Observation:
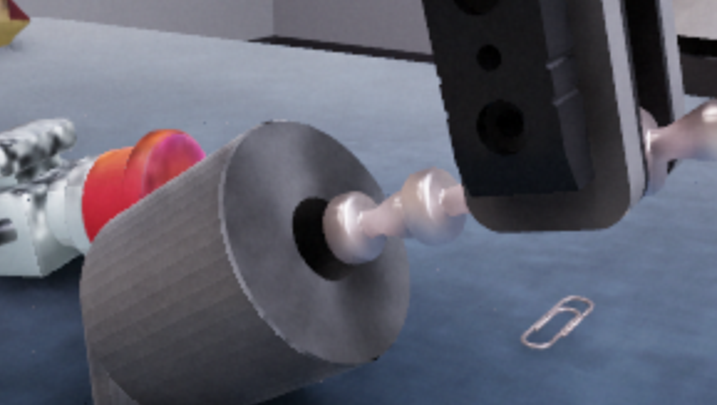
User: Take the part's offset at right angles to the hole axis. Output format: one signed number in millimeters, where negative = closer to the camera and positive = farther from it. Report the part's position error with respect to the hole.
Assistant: 3

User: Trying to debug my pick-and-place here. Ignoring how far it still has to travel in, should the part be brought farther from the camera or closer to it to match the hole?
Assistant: Closer

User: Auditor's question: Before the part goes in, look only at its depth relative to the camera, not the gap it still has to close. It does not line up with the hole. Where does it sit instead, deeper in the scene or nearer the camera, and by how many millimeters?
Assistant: Deeper in the scene, 3 mm

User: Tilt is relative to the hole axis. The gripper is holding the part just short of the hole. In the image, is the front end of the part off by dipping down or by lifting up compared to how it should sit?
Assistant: up

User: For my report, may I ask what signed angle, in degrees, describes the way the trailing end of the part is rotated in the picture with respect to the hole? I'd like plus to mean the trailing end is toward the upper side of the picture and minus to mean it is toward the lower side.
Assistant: -9°

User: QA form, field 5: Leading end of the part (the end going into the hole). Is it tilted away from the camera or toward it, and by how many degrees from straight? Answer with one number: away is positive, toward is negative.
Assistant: 3°
